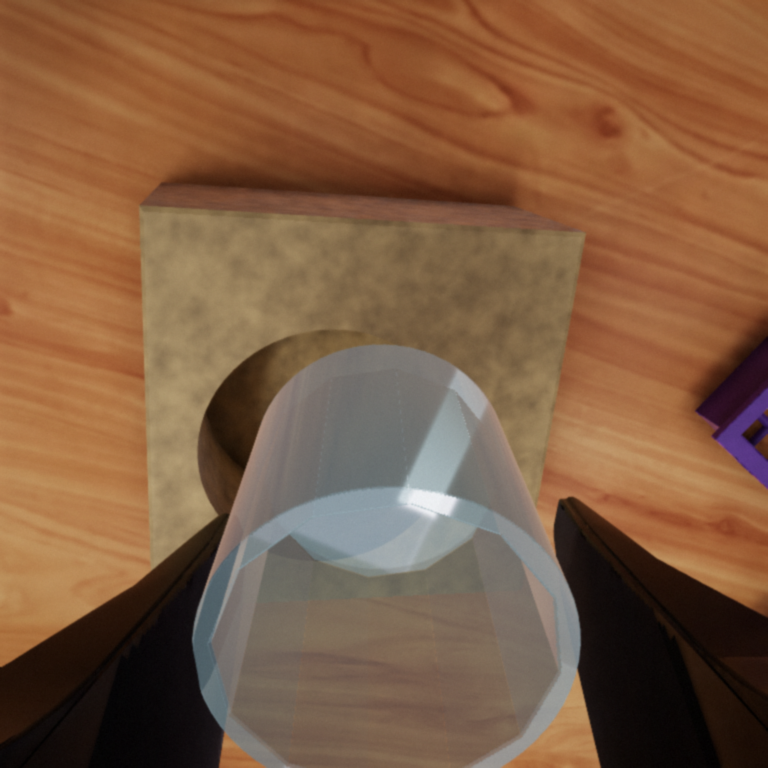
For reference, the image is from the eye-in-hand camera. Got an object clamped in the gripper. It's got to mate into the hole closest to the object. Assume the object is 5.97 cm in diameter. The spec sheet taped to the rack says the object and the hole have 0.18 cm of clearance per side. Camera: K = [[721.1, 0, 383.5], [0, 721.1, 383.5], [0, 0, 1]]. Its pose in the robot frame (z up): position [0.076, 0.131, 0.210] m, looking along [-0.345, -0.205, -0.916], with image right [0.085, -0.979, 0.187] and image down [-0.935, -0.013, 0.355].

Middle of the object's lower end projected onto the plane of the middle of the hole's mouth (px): [374, 447]
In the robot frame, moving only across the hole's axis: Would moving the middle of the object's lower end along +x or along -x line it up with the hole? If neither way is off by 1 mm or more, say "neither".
-x
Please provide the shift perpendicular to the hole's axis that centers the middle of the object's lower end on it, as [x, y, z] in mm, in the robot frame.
[-1.3, 11.3, 0.0]
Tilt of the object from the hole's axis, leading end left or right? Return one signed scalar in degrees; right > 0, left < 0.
+9
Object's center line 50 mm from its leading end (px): [385, 594]
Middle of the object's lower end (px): [380, 463]
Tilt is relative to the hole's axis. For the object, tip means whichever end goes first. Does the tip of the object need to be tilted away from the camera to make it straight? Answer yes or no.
no
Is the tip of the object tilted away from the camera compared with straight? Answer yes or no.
yes
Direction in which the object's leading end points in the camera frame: [-0.02, -0.35, 0.93]
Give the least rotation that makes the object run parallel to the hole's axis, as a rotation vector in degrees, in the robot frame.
[10, 0, 0]
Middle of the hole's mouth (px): [329, 452]
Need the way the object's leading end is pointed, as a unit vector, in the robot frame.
[0.01, -0.17, -0.99]
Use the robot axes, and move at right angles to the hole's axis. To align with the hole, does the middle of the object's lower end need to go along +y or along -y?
+y
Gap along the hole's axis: 8.7 mm
